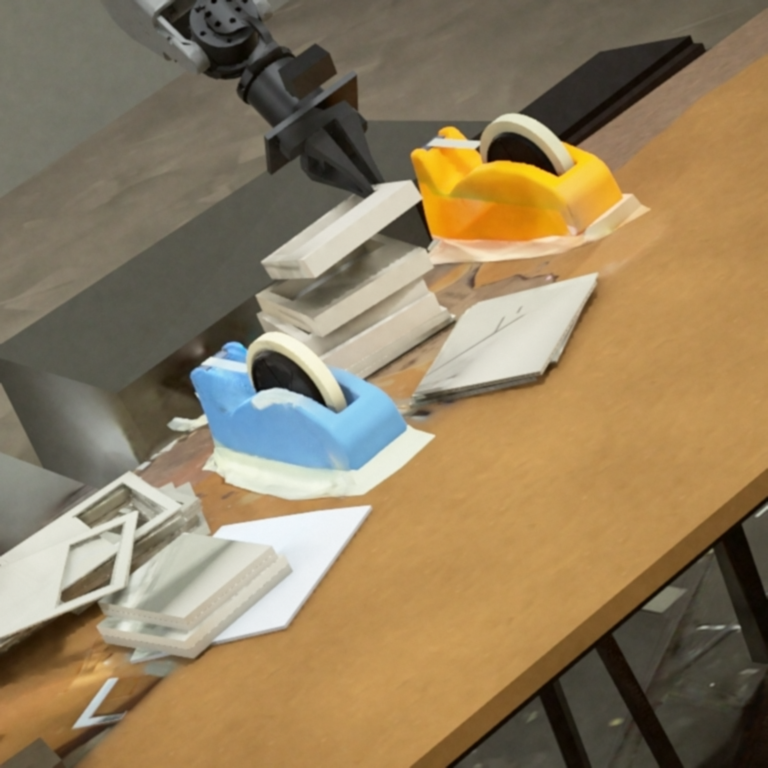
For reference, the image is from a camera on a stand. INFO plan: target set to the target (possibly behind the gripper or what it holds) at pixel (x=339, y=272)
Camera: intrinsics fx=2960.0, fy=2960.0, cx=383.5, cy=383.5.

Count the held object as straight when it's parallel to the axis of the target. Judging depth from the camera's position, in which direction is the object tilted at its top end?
Away from the camera's position
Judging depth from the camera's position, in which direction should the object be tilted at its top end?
Toward the camera's position
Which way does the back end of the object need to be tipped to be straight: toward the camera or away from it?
The back end needs to be tipped toward the camera.
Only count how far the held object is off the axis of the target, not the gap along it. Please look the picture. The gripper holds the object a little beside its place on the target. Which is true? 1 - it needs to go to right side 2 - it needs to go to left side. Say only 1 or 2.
2
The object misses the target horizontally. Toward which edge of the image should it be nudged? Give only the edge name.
left
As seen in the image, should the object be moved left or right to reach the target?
Left
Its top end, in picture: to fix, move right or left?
right
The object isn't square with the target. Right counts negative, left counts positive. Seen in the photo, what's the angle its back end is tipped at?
9°
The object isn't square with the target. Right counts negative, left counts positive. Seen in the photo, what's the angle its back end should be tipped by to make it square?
-9°
